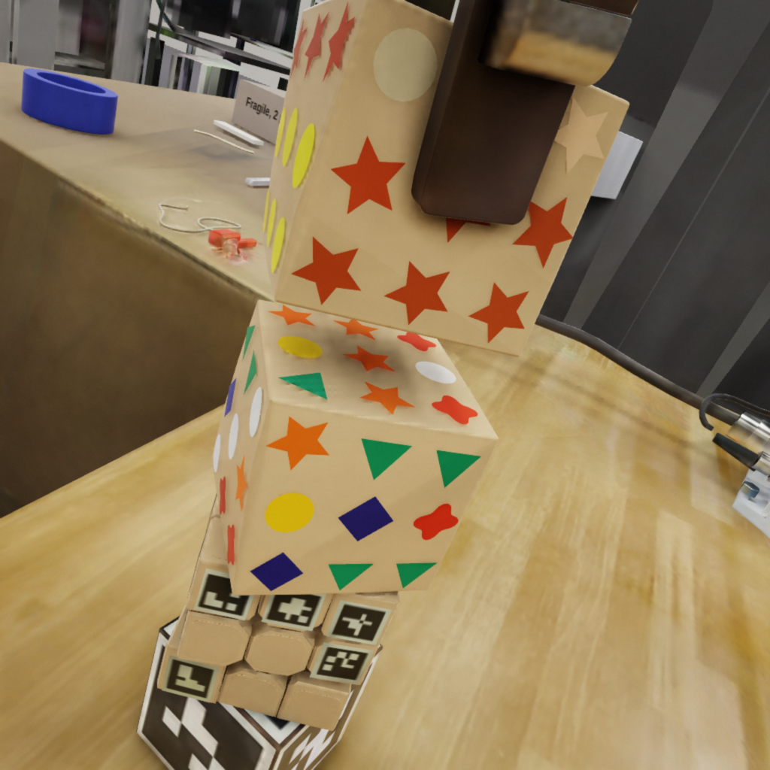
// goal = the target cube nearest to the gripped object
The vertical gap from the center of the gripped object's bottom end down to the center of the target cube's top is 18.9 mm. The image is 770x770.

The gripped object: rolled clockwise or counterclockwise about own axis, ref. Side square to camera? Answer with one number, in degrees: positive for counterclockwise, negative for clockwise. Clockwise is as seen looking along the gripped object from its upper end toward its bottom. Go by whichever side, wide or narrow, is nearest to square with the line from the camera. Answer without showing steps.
17
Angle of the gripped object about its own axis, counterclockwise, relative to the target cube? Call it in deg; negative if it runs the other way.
-1
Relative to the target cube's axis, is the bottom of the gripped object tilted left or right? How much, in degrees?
Right, 1°
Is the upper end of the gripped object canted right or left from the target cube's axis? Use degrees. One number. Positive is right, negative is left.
-1
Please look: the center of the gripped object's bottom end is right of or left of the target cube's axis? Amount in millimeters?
Left, 4 mm
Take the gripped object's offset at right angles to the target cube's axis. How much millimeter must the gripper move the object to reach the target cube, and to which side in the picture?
4 mm to the right
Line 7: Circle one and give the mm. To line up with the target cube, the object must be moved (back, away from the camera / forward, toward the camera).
Back, away from the camera, 4 mm
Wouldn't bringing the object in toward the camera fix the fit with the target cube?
No
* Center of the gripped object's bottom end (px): (377, 294)
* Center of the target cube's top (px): (370, 359)
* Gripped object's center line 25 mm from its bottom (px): (409, 192)
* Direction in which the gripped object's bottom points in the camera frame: [-0.30, 0.88, 0.36]
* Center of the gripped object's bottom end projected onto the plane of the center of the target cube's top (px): (354, 360)
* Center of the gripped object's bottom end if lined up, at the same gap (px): (392, 294)
